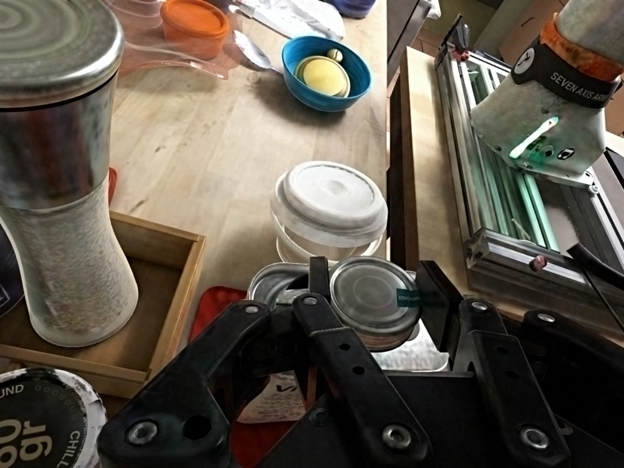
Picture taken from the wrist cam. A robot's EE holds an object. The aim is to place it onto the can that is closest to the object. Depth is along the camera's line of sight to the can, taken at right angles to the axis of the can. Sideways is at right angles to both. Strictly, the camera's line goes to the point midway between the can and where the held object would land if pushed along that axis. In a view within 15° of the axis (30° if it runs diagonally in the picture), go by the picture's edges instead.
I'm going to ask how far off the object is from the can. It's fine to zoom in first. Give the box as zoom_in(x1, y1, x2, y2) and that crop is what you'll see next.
zoom_in(200, 200, 460, 460)
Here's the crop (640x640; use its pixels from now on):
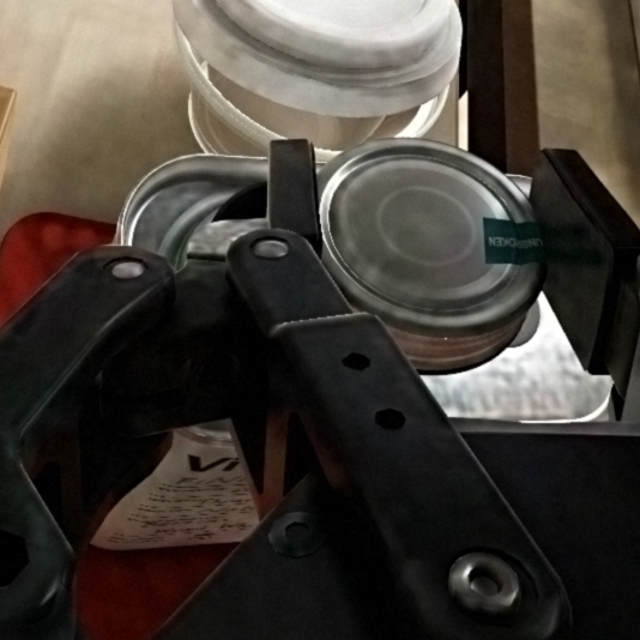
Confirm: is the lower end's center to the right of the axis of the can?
Yes
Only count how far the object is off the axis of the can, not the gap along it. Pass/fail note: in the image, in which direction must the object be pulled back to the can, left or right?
Left
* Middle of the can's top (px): [299, 266]
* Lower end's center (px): [411, 268]
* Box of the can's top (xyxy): [203, 180, 390, 364]
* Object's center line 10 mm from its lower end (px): [422, 234]
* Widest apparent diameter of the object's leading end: 241 px
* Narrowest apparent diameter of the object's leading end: 186 px
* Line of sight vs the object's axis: 39°
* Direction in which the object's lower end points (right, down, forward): [-0.10, 0.73, 0.67]
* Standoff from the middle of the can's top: 14.9 mm
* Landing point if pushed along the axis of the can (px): [378, 300]
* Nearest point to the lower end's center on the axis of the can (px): [326, 232]
